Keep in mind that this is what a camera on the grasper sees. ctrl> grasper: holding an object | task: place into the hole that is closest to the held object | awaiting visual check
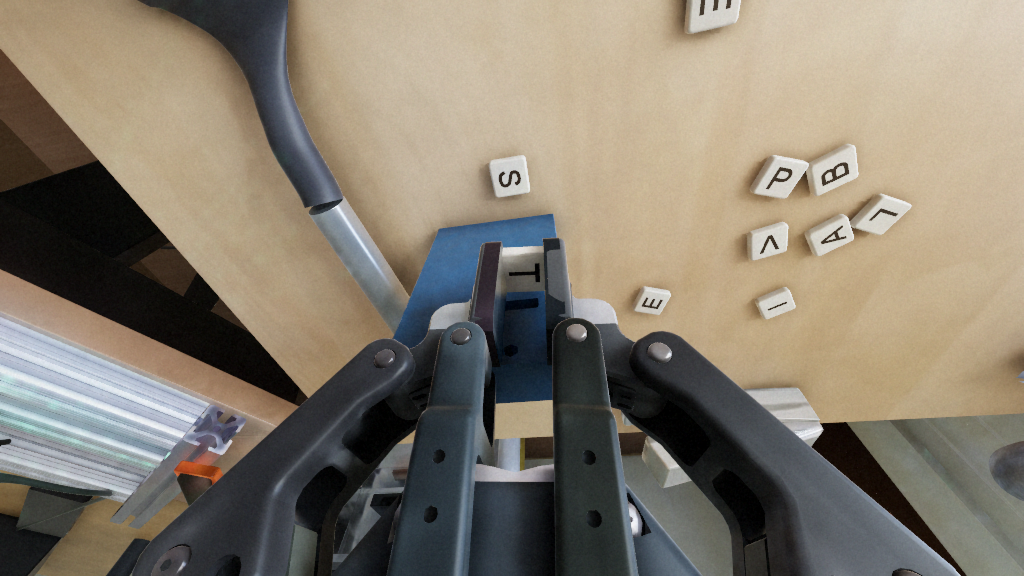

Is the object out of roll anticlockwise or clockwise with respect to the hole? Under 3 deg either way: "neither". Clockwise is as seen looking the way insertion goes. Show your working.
Across its leading end, its midline runs from [501, 289] to [549, 288]
Matched to the hole, that would run from [501, 290] to [549, 287]
So it's rolled about 1° clockwise
So: neither
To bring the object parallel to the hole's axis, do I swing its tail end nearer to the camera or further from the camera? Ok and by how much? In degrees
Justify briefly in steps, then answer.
Leading end at [525, 289]
10 mm back along its center line: [524, 269]
If it were straight, that would be at [522, 268]
The difference has a component of 1.5 px nearer to the camera
At about 1.52 px/mm, that's 1.5 / 1.52 = 1.0 mm
Its tail end leans asin(1.0 / 10) = 6° that way, so its leading end points further from the camera
So: 6 deg further
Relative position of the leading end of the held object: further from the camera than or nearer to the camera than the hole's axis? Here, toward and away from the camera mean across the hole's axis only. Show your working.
Leading end at [525, 289], hole at [512, 305]
Gap along the axis ≈ 4.5 mm
Pushed straight in, it lands at [527, 297]
Its miss has a component of 4.5 px further from the camera
Scale that way ≈ 1.61 px/mm
Offset = 4.5 / 1.61 = 2.8 mm
So: Further
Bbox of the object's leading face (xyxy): [501, 284, 550, 293]
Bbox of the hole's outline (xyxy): [486, 297, 538, 312]
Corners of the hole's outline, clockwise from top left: [487, 303], [538, 297], [538, 307], [486, 312]
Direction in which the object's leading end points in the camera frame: [0.08, 0.73, 0.68]
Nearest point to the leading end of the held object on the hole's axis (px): [510, 296]
